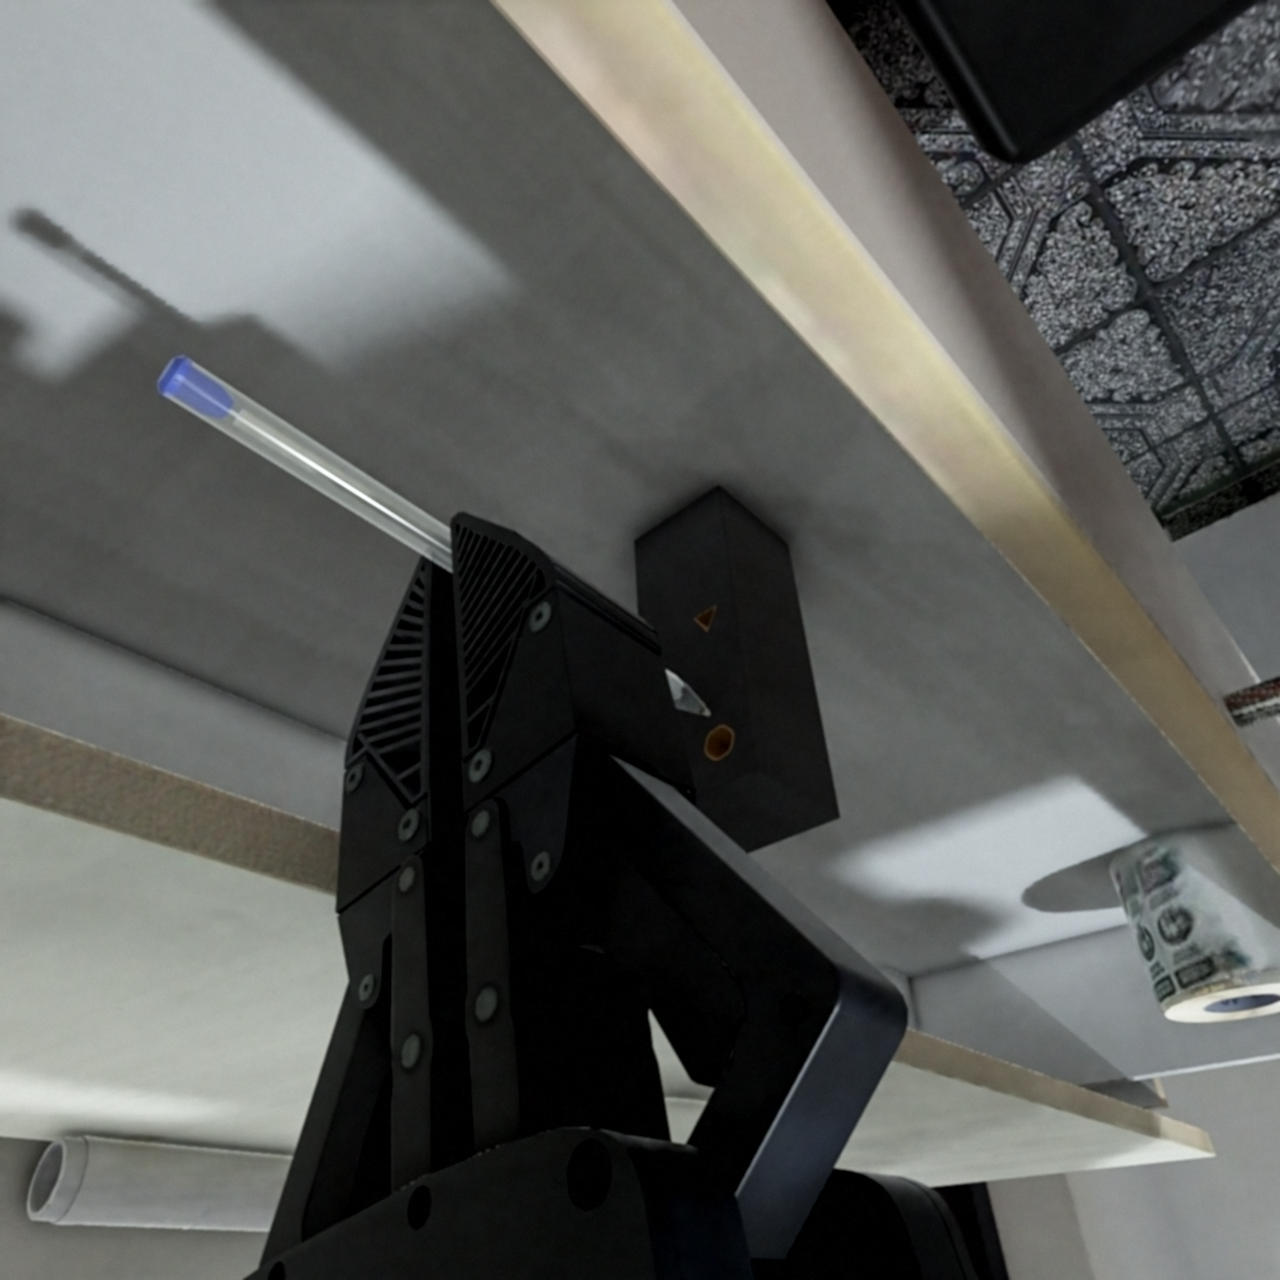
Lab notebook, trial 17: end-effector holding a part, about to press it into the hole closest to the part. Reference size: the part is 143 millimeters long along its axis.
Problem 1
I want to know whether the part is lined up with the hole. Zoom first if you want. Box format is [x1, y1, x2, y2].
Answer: [640, 630, 810, 800]
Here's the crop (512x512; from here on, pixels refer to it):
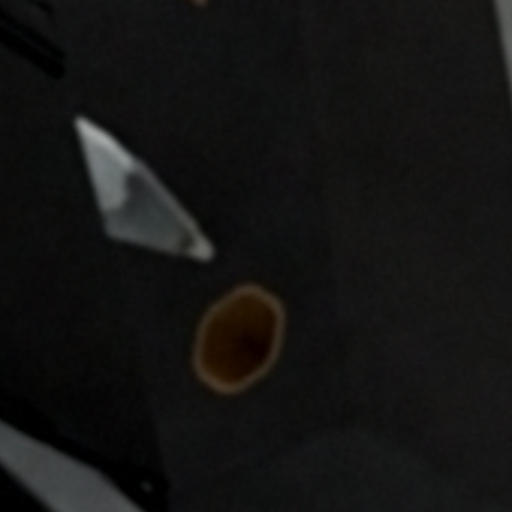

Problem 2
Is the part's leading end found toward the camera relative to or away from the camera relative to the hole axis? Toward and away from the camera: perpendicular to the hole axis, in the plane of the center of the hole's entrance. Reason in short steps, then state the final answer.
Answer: Leading end at (207, 253), hole at (238, 339)
Gap along the axis ≈ 14.2 mm
Pushed straight in, it lands at (306, 313)
Its miss has a component of 46.0 px toward the camera
Scale that way ≈ 8.0 px/mm
Offset = 46.0 / 8.0 = 5.8 mm
=> Toward
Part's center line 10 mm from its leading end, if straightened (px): (133, 208)
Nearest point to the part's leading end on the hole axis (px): (138, 280)
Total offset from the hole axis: 7.7 mm
